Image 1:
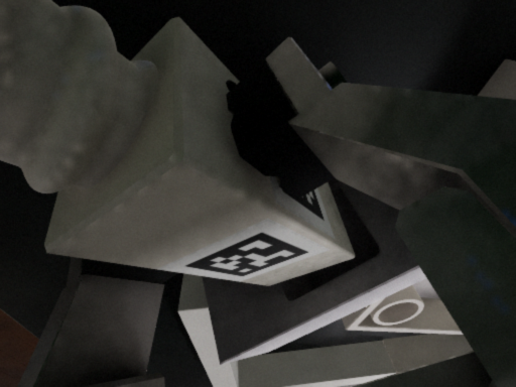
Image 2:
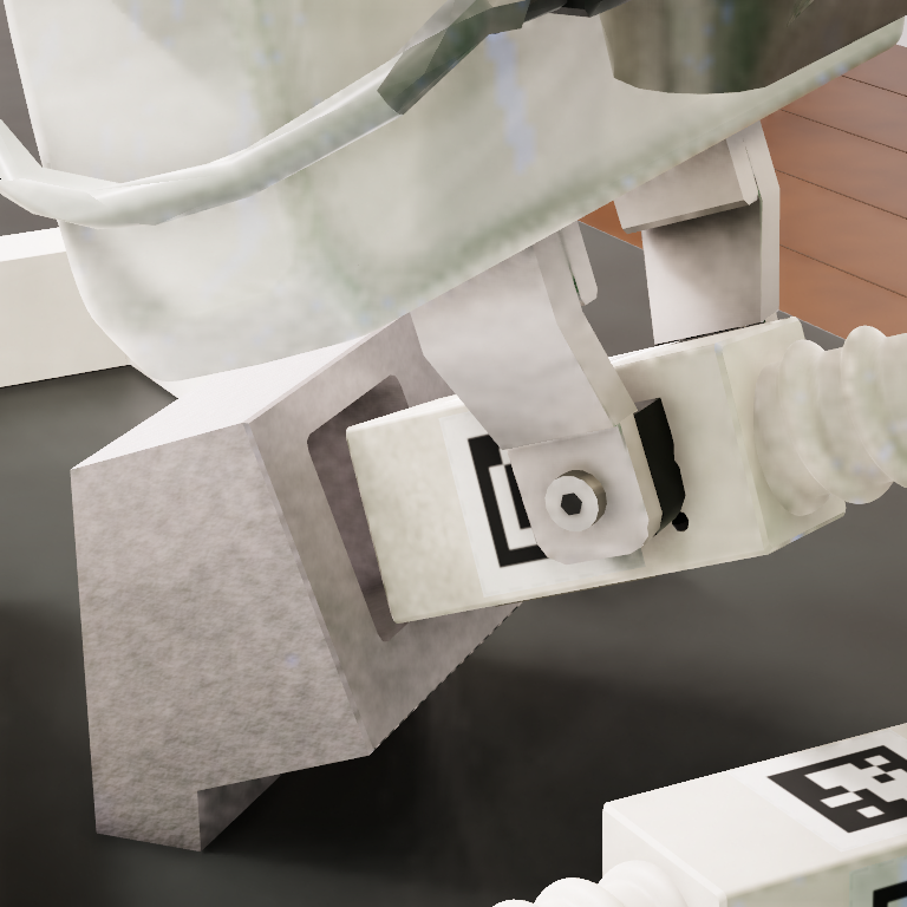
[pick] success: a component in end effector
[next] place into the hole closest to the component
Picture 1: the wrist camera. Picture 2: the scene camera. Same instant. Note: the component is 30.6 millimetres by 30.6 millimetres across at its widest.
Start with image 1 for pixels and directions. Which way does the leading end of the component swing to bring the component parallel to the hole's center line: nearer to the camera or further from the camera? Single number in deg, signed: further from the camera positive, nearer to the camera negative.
-1
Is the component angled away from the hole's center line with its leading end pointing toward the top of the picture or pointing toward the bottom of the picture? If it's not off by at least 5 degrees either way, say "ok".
ok
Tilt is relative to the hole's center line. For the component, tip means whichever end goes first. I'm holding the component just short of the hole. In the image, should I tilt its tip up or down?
Up
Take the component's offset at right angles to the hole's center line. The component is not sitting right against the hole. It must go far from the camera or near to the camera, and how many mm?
Near to the camera, by 2.7 mm.
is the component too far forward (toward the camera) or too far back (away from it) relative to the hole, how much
too far back, 2.7 mm
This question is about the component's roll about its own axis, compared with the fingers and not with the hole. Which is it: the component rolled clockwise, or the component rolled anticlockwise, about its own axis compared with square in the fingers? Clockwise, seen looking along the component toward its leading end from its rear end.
clockwise
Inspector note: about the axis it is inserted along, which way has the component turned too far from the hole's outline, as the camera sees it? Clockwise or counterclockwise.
clockwise
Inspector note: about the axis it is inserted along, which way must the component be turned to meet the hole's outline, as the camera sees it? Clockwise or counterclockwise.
counterclockwise
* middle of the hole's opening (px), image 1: [308, 232]
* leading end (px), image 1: [296, 228]
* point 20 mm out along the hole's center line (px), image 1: [275, 218]
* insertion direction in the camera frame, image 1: [0.60, 0.30, 0.74]
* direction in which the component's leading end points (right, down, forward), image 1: [0.57, 0.34, 0.75]
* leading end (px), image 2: [416, 508]
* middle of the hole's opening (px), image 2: [389, 505]
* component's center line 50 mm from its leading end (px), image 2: [707, 447]
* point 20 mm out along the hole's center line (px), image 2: [503, 476]
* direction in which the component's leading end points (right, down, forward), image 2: [-0.84, 0.19, 0.51]
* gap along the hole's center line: 3.1 mm
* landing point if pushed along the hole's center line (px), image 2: [398, 513]
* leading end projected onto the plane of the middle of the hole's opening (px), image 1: [301, 230]
